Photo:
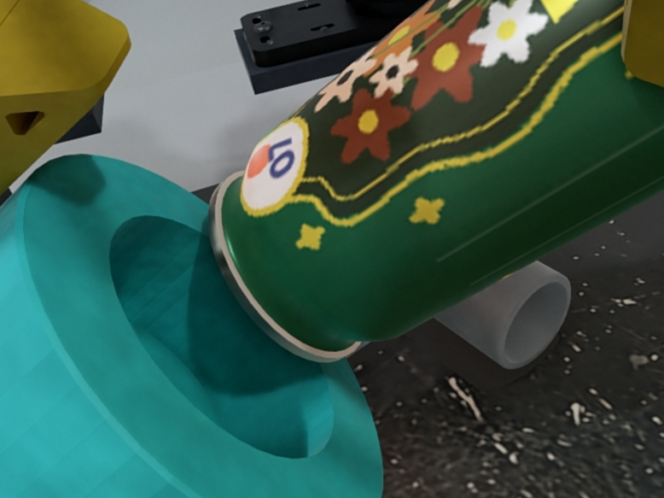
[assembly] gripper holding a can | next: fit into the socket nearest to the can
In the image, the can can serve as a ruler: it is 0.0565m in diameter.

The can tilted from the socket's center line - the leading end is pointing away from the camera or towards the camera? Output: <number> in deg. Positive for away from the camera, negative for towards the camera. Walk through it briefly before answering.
If it were straight, the can would be seen about 72° from end-on
It's seen about 58° from end-on
Its tail end leans 72 - 58 = 14° towards the camera, so its leading end points away from the camera
So: 14
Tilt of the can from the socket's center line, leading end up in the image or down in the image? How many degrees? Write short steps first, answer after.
Leading end at (290, 266)
50 mm back along its center line: (454, 155)
If it were straight, that would be at (445, 131)
The difference has a component of 23.3 px down in the image
At about 4.49 px/mm, that's 23.3 / 4.49 = 5.2 mm
Its tail end leans asin(5.2 / 50) = 6° that way, so its leading end points up in the image
So: Up, 6 degrees
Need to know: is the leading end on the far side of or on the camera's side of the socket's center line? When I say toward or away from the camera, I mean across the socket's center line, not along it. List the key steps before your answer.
Leading end at (290, 266), socket at (233, 329)
Gap along the axis ≈ 7.0 mm
Pushed straight in, it lands at (270, 283)
Its miss has a component of 56.9 px away from the camera
Scale that way ≈ 1.72 px/mm
Offset = 56.9 / 1.72 = 33.1 mm
So: Far side
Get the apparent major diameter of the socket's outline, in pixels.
301 px
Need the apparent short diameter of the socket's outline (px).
135 px
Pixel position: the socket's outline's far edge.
(273, 293)
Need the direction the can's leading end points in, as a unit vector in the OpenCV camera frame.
[-0.75, 0.47, 0.46]
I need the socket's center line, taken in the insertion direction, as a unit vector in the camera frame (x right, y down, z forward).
[-0.74, 0.62, 0.25]
